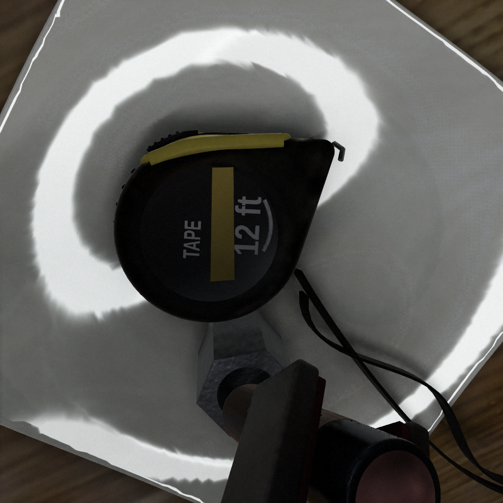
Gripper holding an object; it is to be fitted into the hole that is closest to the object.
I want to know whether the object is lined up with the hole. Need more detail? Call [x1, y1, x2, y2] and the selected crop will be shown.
[190, 263, 430, 503]
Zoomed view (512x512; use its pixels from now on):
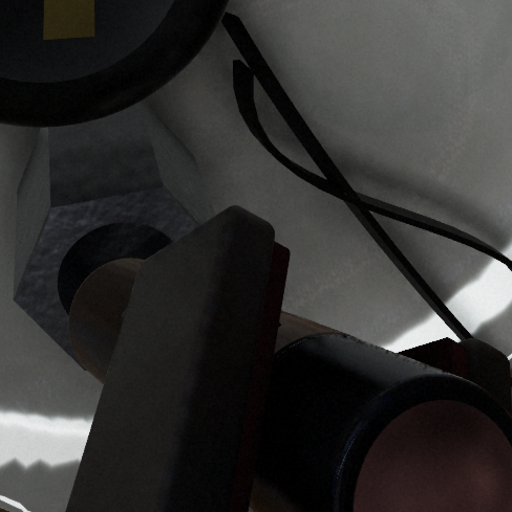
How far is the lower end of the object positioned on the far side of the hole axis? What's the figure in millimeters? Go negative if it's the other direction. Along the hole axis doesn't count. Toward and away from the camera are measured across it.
-0.6
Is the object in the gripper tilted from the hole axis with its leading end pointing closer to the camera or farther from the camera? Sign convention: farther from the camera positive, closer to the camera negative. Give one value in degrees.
21.3
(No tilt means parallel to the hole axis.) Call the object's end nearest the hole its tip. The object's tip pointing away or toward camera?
away
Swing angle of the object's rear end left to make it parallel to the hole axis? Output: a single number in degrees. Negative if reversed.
16.4
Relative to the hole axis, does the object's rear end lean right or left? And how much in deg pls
Right, 16.4°
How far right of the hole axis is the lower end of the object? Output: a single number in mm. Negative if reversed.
-0.6
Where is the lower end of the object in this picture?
[124, 319]
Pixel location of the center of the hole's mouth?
[122, 281]
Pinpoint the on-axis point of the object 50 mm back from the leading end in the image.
[277, 408]
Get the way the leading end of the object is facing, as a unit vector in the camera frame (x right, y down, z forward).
[-0.32, 0.14, 0.94]
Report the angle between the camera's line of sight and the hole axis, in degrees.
32.6°
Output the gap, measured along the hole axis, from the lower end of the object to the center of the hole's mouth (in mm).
11.0 mm
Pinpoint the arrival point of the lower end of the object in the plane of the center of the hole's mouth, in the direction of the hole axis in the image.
[118, 278]
